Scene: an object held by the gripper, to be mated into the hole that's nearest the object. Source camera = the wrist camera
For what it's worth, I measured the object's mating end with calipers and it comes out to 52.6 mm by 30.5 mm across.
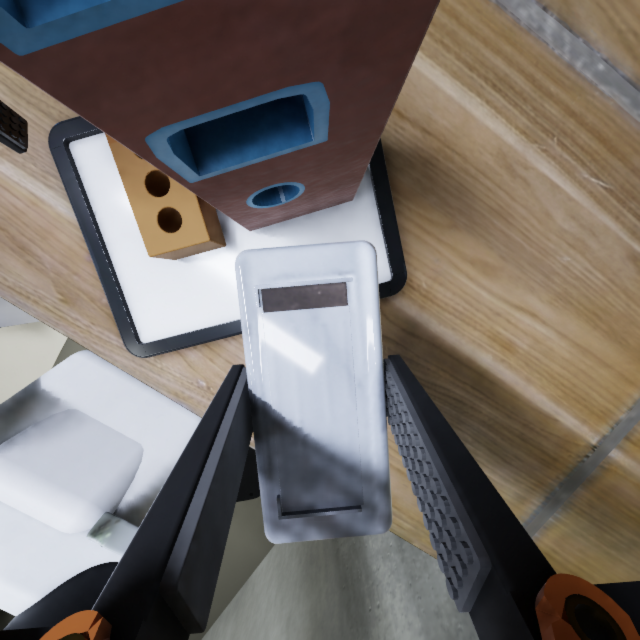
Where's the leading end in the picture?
[305, 247]
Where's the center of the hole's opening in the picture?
[246, 139]
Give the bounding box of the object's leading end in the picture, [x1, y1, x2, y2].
[239, 236, 369, 255]
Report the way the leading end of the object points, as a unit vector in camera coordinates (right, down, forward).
[-0.09, -0.99, -0.10]
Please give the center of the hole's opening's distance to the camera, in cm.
12.5 cm
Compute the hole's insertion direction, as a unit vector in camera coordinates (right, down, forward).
[-0.28, -0.95, -0.15]
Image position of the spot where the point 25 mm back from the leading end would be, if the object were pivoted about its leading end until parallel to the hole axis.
[322, 309]
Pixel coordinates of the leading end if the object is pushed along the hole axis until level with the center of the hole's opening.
[268, 119]
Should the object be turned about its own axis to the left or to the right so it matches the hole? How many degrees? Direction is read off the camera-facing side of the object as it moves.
1 degree left
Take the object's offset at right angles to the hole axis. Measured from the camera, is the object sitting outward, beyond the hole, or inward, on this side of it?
Inward
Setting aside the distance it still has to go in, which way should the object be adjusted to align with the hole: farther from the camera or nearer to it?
Farther
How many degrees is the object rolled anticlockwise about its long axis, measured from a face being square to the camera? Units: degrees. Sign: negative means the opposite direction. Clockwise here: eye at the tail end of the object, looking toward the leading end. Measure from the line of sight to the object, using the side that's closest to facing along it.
1
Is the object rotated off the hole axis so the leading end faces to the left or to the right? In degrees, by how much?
11 degrees right
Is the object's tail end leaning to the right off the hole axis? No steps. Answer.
no
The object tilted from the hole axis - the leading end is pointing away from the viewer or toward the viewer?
away
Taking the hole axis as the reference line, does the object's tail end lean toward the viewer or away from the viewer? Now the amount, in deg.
3 degrees toward
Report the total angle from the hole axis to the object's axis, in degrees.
12
